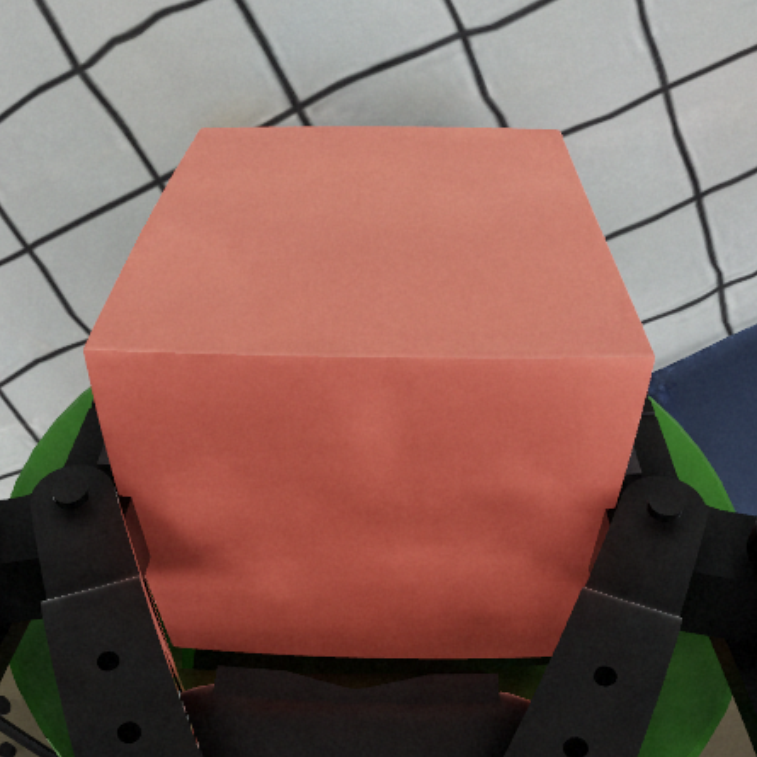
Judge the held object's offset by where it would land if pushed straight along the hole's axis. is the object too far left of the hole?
yes
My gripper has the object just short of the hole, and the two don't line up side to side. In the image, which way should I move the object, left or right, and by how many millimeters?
Right, 1 mm
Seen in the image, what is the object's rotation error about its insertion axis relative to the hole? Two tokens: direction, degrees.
clockwise 4.4
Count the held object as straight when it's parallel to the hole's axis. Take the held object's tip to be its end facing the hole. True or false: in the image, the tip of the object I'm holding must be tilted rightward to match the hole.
False
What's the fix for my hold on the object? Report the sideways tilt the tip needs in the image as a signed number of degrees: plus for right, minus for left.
-3.3°
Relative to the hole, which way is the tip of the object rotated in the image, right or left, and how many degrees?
Right, 3.3 degrees
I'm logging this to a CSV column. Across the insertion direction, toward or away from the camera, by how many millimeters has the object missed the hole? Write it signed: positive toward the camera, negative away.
1
